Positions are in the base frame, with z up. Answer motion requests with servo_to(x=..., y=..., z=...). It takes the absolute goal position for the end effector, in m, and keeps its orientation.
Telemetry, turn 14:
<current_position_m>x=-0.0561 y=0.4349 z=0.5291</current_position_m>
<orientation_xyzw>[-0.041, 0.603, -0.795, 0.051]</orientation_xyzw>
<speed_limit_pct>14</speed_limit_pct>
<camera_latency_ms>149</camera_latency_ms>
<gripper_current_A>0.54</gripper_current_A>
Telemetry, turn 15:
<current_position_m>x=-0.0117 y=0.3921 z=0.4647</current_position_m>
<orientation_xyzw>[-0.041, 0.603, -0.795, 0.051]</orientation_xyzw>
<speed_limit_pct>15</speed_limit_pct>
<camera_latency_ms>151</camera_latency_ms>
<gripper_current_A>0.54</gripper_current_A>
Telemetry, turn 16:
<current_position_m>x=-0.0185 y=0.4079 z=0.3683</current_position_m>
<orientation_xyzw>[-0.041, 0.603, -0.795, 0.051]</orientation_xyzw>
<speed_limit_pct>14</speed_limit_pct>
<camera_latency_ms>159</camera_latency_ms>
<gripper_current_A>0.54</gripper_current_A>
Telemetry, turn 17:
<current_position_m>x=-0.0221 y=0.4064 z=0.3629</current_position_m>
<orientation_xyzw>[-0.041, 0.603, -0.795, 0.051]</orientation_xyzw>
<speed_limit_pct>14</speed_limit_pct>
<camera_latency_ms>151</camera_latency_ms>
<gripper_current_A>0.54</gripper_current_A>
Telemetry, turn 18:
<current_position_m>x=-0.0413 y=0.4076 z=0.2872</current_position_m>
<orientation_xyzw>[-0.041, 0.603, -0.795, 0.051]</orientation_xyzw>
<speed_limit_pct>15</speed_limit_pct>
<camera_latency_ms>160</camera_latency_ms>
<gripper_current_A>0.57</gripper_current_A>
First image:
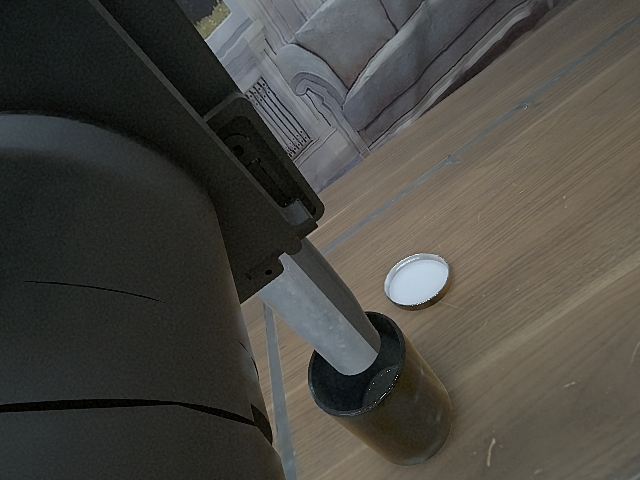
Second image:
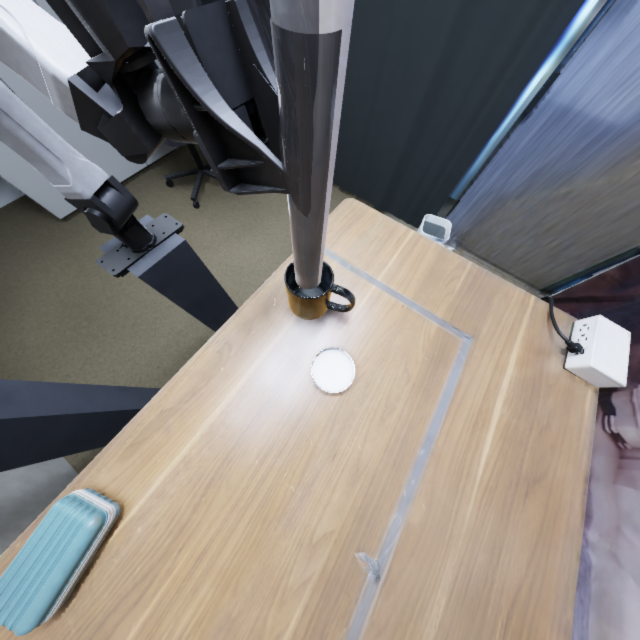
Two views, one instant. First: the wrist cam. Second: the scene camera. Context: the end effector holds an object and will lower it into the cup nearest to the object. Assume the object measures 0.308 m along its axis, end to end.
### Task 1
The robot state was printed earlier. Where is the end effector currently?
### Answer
x=-0.0413 y=0.4076 z=0.2872
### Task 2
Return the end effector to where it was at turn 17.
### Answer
servo_to(x=-0.0221, y=0.4064, z=0.3629)
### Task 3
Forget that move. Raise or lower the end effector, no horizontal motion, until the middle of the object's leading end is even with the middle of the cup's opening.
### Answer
servo_to(x=-0.0413, y=0.4076, z=0.2844)
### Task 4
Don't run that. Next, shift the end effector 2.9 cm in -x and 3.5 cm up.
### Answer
servo_to(x=-0.0703, y=0.4076, z=0.3222)
